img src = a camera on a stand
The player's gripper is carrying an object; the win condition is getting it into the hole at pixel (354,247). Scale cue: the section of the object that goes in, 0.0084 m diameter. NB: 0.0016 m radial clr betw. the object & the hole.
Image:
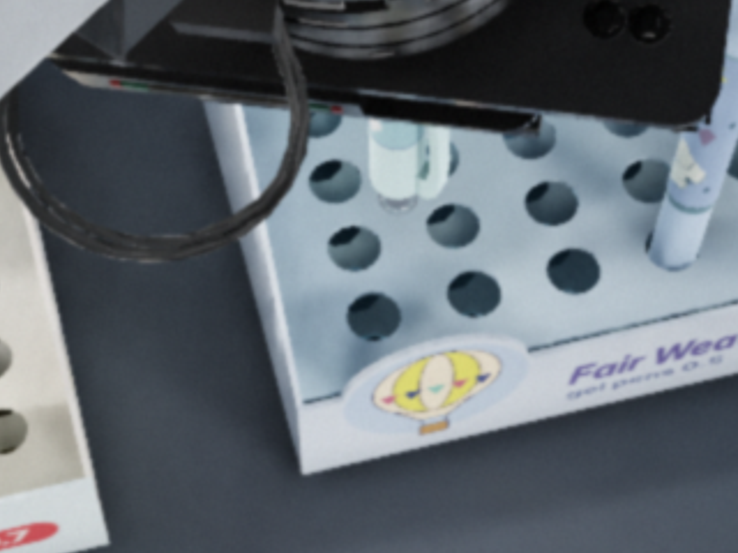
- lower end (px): (398, 199)
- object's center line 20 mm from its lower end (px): (397, 159)
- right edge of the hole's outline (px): (381, 246)
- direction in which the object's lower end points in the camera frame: [0.05, 0.36, 0.93]
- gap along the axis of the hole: 21.9 mm
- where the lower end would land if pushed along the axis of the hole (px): (399, 247)
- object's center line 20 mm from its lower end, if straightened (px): (397, 151)

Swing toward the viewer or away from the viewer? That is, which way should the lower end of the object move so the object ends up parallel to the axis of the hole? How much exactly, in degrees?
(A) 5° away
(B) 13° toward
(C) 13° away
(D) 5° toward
D

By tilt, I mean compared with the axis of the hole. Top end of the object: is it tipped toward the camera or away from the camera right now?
toward

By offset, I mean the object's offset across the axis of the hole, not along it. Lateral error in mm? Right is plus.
9.7 mm

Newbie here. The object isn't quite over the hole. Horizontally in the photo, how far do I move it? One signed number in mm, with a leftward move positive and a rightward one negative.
+9.7 mm

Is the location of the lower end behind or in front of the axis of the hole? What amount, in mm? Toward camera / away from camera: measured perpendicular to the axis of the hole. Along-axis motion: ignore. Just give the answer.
0.5 mm in front
